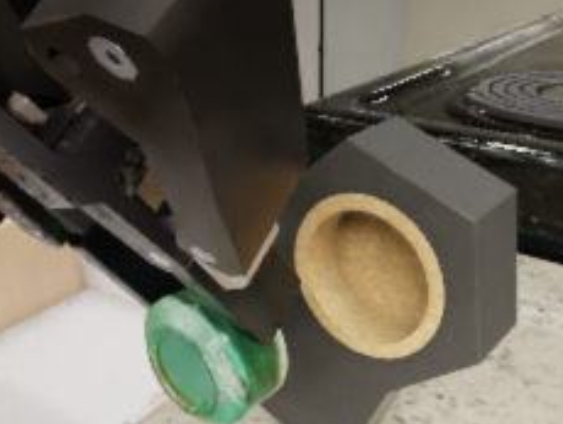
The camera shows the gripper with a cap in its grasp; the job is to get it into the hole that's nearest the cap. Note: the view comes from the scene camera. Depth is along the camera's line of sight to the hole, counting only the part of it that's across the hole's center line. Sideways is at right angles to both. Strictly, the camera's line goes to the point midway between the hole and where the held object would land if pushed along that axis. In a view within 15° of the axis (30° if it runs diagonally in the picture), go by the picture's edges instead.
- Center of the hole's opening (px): x=363, y=280
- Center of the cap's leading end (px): x=238, y=336
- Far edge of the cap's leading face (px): x=209, y=357
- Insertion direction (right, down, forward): [0.61, -0.46, 0.64]
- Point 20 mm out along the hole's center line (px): x=323, y=309
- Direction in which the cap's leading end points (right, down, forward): [0.63, -0.45, 0.64]
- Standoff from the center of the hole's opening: 26.6 mm
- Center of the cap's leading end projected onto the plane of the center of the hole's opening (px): x=294, y=299

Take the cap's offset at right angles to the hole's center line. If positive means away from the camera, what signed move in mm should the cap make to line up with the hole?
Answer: -29.3 mm

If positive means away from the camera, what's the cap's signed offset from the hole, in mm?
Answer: +29.3 mm

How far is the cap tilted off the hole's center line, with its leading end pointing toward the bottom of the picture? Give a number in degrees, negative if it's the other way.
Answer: +1
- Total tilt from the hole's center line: 1 deg
